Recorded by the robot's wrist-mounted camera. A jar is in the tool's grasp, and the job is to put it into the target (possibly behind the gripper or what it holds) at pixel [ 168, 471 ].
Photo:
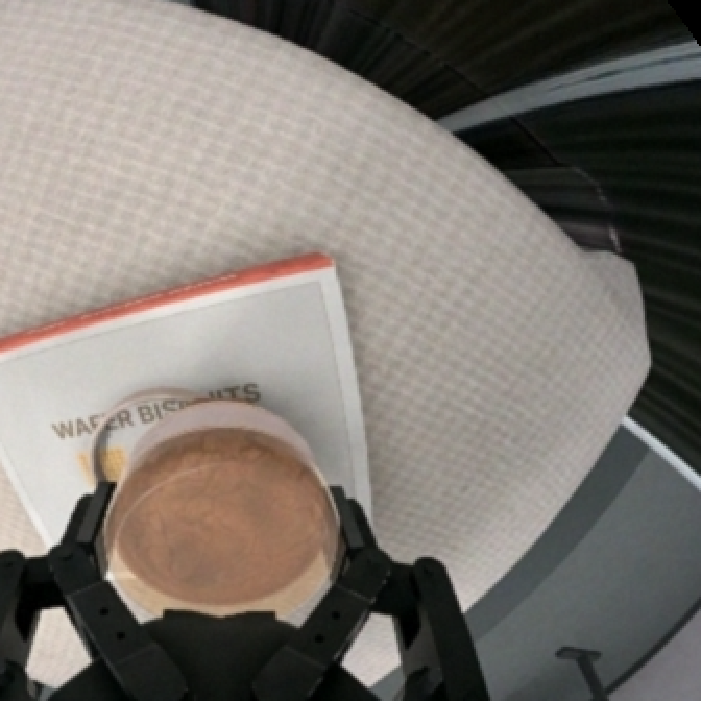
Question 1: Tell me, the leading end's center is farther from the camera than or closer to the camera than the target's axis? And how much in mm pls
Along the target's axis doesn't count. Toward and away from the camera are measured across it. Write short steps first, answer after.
Leading end at (220, 473), target at (168, 471)
Gap along the axis ≈ 8.9 mm
Pushed straight in, it lands at (221, 463)
Its miss has a component of 17.1 px closer to the camera
Scale that way ≈ 1.69 px/mm
Offset = 17.1 / 1.69 = 10.1 mm
So: Closer, 10.1 mm

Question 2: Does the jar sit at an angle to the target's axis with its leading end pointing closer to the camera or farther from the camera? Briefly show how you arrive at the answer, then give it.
Leading end at (220, 473)
50 mm back along its center line: (221, 539)
If it were straight, that would be at (213, 549)
The difference has a component of 11.4 px closer to the camera
At about 1.95 px/mm, that's 11.4 / 1.95 = 5.8 mm
Its back end leans asin(5.8 / 50) = 7° that way, so its leading end points farther from the camera
So: Farther

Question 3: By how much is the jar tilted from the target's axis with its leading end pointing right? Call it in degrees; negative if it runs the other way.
-2
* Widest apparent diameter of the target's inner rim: 156 px
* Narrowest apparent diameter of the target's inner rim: 126 px
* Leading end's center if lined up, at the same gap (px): (165, 481)
